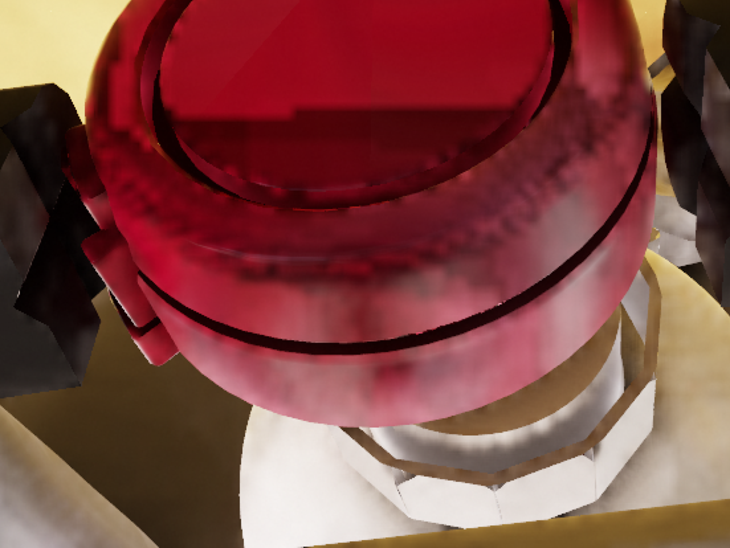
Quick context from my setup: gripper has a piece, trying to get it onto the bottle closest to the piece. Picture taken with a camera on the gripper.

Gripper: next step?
Shift the piece 6.4 mm right and 3.8 mm farther from the camera. Then slide it straight on.
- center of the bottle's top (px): (475, 300)
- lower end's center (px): (379, 195)
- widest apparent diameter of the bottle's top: 285 px
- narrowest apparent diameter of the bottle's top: 243 px
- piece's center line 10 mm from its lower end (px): (358, 116)
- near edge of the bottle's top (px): (511, 431)
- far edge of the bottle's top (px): (445, 193)
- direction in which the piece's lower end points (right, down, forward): [0.15, 0.64, 0.76]
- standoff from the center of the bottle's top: 26.0 mm
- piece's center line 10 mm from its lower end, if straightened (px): (355, 116)
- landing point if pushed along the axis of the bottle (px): (425, 345)
